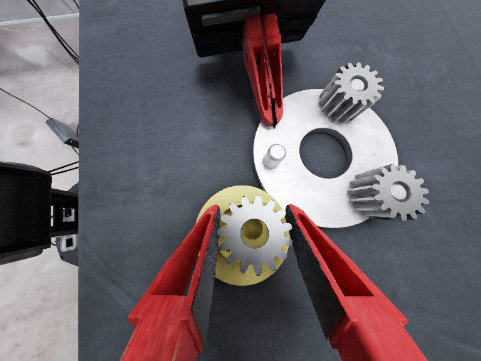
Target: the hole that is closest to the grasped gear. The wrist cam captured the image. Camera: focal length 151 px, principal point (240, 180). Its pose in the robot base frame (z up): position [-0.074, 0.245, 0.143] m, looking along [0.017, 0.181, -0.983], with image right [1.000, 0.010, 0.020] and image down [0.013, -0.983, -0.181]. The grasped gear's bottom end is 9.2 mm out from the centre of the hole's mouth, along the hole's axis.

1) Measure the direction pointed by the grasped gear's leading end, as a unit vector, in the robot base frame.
[0.04, -0.03, -1.00]
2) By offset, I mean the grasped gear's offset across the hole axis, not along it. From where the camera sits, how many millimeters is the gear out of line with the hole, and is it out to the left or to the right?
6.7 mm, to the right
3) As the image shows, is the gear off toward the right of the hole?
Yes
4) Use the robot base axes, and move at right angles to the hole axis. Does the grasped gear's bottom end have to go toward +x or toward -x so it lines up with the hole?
-x
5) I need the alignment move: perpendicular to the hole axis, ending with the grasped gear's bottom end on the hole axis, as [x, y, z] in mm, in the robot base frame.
[-6.7, -4.4, 0.0]
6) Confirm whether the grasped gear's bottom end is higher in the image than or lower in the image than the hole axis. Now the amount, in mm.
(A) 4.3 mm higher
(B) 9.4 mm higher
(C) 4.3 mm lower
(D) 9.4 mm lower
A
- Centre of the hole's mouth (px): (242, 232)
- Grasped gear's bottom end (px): (252, 228)
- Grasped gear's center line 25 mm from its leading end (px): (254, 233)
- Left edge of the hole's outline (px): (214, 232)
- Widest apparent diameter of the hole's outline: 59 px
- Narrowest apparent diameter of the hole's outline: 55 px
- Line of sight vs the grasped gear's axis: 6°
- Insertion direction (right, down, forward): [-0.02, 0.18, 0.98]
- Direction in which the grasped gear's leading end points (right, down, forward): [0.02, 0.21, 0.98]
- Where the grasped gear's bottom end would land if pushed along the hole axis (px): (251, 226)
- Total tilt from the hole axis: 3°
